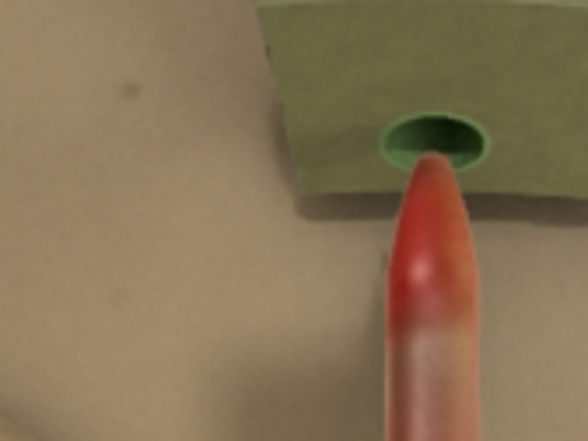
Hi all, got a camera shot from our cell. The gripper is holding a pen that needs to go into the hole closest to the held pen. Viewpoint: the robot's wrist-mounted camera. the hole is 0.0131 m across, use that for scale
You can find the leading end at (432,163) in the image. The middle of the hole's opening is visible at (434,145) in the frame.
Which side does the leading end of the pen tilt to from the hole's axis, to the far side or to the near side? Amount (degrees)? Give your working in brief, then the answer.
If it were straight, the pen would be seen about 54° from end-on
It's seen about 46° from end-on
Its tail end leans 54 - 46 = 8° to the near side, so its leading end points to the far side
Final answer: 8° to the far side
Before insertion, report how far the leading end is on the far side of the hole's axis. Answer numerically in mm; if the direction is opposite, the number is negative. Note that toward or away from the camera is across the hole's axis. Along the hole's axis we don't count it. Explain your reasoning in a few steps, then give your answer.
Leading end at (432,163), hole at (434,145)
Gap along the axis ≈ 8.0 mm
Pushed straight in, it lands at (432,117)
Its miss has a component of 27.7 px to the near side
Scale that way ≈ 4.35 px/mm
Offset = 27.7 / 4.35 = 6.4 mm
Final answer: -6.4
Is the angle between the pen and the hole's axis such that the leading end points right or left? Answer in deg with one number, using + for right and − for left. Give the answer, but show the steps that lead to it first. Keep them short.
Leading end at (432,163)
30 mm back along its center line: (433,358)
If it were straight, that would be at (433,374)
The difference has a component of 0.1 px left
At about 9.16 px/mm, that's 0.1 / 9.16 = 0.0 mm
Its tail end leans asin(0.0 / 30) = 0° that way
Final answer: 0
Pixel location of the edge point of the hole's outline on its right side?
(485,145)
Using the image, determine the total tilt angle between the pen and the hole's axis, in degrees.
8
